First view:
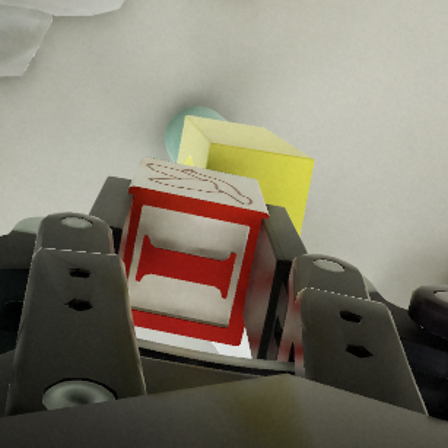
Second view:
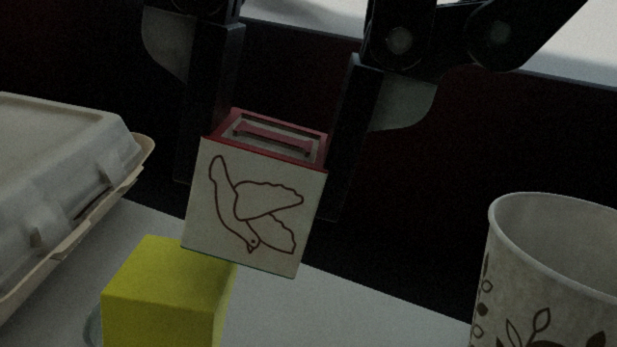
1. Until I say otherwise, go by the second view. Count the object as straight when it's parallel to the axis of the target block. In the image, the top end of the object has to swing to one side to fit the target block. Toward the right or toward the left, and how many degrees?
Toward the left, 8°

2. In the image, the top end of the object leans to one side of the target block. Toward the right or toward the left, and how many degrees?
Toward the right, 8°

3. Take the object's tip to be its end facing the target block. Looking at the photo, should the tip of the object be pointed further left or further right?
It should be pointed further right.

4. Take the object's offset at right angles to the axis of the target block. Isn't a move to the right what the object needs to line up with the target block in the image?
No

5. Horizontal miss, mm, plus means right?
19 mm

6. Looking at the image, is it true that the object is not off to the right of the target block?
No

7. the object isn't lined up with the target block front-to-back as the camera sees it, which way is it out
back, away from the camera
